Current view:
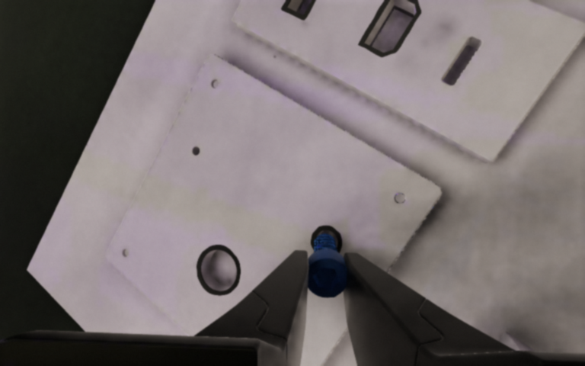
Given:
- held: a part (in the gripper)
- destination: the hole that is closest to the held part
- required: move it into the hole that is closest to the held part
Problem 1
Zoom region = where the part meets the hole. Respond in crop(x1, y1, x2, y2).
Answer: crop(260, 210, 360, 310)
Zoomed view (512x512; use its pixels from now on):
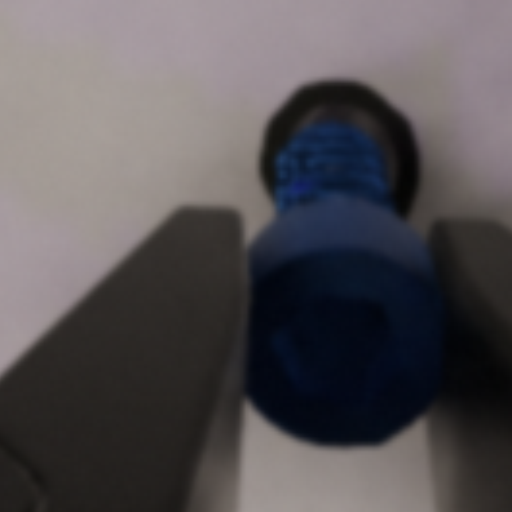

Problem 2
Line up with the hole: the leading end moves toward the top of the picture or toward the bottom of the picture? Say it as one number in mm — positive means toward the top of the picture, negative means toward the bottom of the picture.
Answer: 0

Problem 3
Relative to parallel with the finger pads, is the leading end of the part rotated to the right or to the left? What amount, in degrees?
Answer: right, 3 degrees

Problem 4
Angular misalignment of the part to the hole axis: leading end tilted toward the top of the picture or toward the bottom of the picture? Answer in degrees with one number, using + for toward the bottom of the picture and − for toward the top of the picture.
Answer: -12

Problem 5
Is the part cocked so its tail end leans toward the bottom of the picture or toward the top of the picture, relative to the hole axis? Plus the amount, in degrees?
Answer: down, 12 degrees

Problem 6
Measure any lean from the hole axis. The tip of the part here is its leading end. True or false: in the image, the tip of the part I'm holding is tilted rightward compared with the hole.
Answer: False

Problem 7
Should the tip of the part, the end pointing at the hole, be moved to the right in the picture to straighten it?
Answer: Yes

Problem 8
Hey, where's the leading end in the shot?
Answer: (331, 171)

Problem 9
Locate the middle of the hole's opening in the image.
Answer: (338, 164)

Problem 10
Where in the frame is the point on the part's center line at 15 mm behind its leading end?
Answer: (336, 258)

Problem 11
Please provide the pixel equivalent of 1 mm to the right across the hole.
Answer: 13.1

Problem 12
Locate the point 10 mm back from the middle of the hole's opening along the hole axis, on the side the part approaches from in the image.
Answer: (307, 187)

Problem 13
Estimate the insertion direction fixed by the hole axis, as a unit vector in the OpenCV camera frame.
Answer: [0.31, 0.01, 0.95]

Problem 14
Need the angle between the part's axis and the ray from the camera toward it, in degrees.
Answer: 22 degrees

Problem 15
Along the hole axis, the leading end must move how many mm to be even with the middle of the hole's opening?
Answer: 2 mm

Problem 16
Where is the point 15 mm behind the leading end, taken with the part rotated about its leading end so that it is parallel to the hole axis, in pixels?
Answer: (280, 209)

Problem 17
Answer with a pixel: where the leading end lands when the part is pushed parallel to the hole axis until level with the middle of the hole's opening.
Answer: (337, 167)
